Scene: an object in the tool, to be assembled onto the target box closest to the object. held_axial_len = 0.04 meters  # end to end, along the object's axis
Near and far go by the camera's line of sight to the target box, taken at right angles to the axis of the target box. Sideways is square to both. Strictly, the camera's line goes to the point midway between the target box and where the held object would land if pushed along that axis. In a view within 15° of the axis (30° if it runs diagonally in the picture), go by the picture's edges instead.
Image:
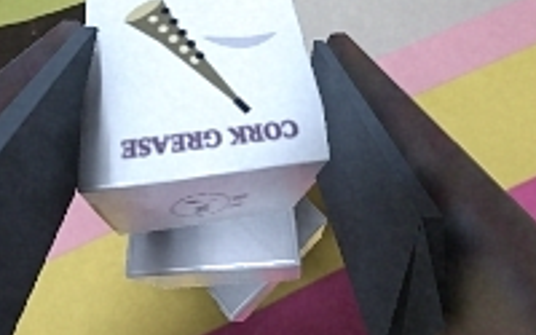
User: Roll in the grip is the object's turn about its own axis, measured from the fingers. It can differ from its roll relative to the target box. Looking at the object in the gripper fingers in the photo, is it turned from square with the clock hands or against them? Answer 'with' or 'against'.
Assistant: against

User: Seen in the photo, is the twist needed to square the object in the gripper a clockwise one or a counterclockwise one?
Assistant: It's a clockwise twist.

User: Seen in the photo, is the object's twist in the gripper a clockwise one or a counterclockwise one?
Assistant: It's a counterclockwise twist.

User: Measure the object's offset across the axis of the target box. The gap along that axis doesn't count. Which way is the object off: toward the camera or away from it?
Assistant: Away from the camera, 7 mm.

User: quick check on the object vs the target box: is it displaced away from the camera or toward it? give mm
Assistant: away from the camera, 7 mm

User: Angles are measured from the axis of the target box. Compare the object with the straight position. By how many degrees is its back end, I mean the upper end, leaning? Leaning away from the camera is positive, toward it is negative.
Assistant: -6°

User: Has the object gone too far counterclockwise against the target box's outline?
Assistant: Yes

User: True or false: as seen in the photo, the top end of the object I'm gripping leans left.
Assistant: False

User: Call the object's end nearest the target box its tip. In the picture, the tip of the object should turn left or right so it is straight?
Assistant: right

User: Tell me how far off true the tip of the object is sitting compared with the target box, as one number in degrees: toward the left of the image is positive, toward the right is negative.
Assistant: 10°
